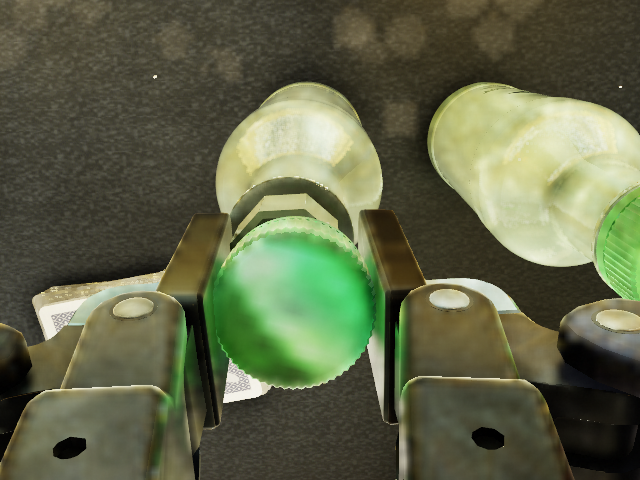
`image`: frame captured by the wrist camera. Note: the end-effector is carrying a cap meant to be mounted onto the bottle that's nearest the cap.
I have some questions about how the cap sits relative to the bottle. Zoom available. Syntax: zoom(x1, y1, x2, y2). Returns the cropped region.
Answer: zoom(210, 200, 430, 420)
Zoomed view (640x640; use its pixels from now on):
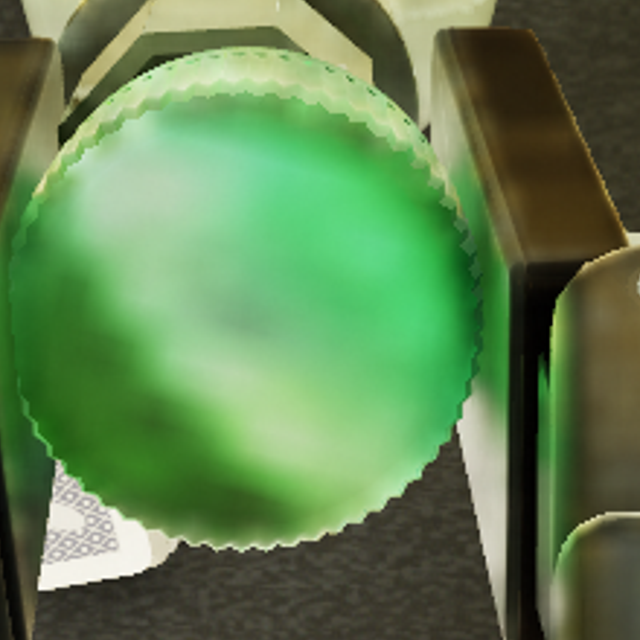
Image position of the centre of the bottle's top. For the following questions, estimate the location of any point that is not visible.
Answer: [220, 182]
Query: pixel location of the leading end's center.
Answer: [249, 258]
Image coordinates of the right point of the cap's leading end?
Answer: [459, 287]
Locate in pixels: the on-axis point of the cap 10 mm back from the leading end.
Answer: [245, 299]
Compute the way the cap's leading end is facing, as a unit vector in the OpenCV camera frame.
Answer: [-0.02, -0.15, 0.99]
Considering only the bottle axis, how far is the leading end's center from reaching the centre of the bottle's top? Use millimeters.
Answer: 3.5 mm
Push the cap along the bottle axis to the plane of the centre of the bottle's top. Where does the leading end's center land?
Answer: [251, 238]
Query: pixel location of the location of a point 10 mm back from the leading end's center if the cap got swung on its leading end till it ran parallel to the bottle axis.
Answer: [242, 324]
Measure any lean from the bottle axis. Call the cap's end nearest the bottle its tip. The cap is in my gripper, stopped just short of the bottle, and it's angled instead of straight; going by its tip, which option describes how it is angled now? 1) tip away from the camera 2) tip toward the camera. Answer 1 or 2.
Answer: 1
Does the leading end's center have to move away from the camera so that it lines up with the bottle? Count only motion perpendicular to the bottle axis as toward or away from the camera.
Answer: no
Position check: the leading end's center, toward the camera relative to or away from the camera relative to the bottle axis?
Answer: away
